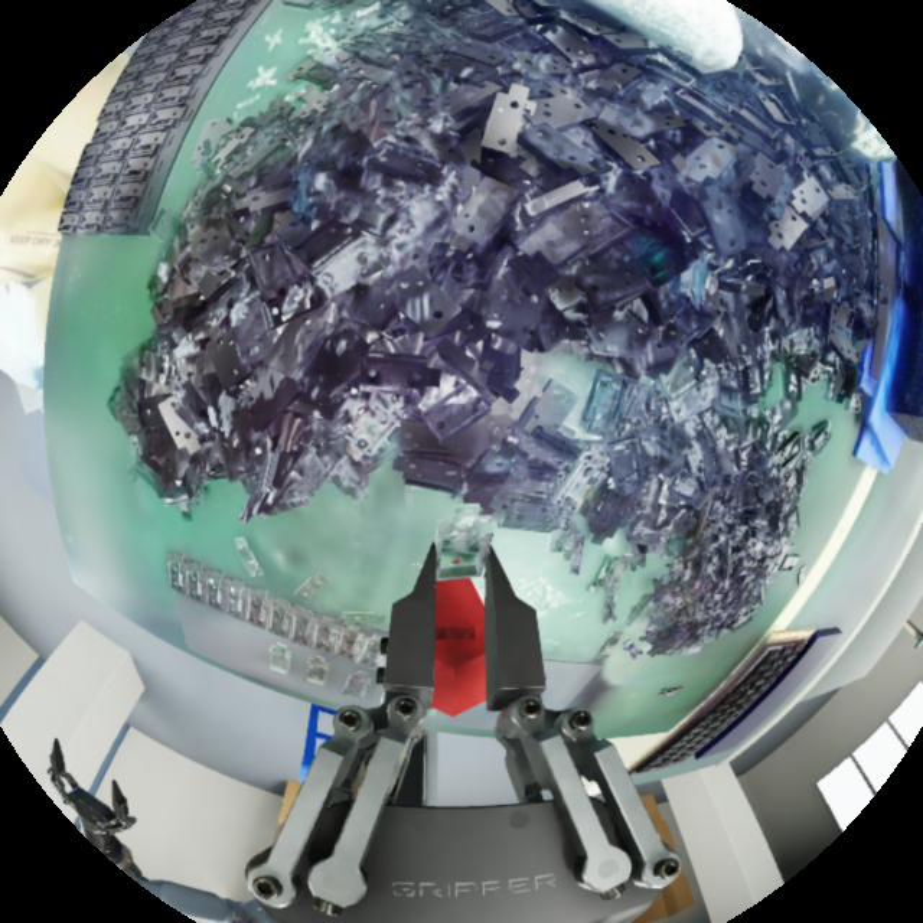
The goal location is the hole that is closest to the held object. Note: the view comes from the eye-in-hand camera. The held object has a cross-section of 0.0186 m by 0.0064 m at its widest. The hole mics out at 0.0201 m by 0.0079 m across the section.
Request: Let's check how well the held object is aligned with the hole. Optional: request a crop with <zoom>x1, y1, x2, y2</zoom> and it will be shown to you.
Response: <zoom>330, 400, 580, 650</zoom>
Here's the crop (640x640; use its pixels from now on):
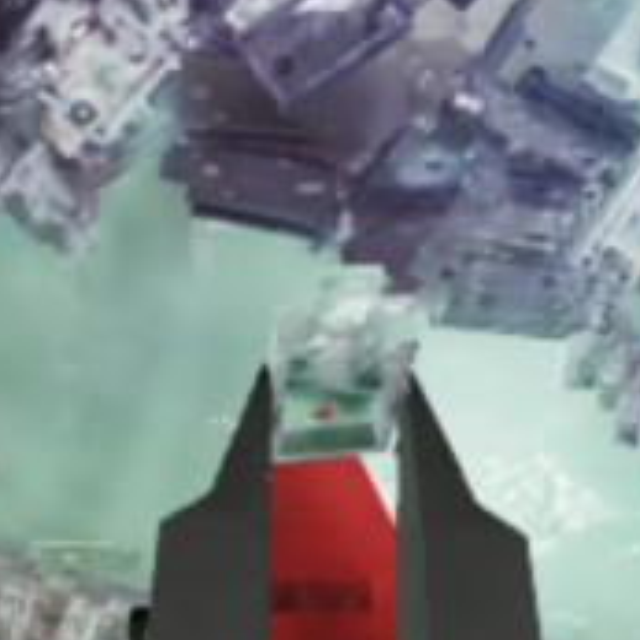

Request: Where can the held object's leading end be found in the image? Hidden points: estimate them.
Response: (324, 440)

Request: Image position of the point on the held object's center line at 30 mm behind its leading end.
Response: (346, 323)

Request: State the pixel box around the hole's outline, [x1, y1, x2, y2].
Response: [255, 579, 375, 612]

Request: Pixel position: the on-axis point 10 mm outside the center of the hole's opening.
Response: (315, 556)

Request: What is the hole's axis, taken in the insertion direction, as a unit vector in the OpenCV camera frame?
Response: [-0.03, 0.94, 0.35]

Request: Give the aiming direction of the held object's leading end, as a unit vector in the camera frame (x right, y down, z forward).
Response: [-0.11, 0.74, 0.67]

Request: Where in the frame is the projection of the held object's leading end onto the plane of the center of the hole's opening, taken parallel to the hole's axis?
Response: (320, 583)

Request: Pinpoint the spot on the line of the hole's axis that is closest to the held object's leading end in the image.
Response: (318, 452)

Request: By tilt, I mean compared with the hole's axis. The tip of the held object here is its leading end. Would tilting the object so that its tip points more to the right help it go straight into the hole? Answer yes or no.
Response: yes

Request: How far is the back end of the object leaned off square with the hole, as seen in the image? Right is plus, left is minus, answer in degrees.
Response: 5°

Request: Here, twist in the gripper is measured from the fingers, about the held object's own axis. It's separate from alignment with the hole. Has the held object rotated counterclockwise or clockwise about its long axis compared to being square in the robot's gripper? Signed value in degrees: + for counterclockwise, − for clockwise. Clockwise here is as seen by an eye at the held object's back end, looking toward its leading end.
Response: +10

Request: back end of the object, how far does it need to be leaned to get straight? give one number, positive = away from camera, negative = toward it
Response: +21°

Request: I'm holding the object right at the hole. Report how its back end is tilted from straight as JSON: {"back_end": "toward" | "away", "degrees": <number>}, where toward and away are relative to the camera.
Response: {"back_end": "toward", "degrees": 21}

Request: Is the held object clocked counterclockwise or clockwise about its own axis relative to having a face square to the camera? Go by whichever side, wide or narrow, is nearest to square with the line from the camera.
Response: Counterclockwise

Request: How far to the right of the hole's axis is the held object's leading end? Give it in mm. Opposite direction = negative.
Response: +1

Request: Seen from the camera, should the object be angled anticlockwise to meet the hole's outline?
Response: No

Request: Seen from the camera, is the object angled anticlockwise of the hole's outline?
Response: Yes
